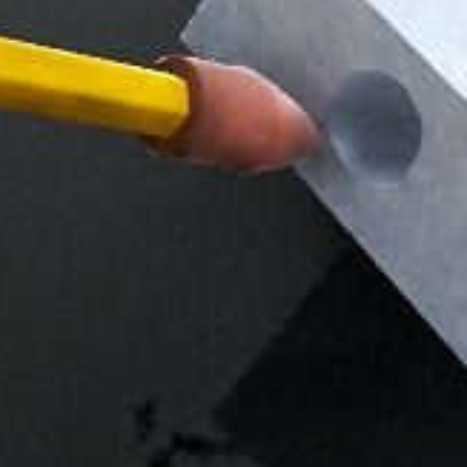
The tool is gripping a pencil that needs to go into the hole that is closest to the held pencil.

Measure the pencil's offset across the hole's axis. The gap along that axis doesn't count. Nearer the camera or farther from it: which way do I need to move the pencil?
Nearer the camera.
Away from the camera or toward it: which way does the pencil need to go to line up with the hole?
toward
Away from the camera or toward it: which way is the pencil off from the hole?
away
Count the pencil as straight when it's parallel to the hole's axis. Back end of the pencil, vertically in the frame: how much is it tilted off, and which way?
5°, up
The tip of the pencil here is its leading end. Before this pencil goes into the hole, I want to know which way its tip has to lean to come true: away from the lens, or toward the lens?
Away from the lens
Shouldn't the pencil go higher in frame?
Yes
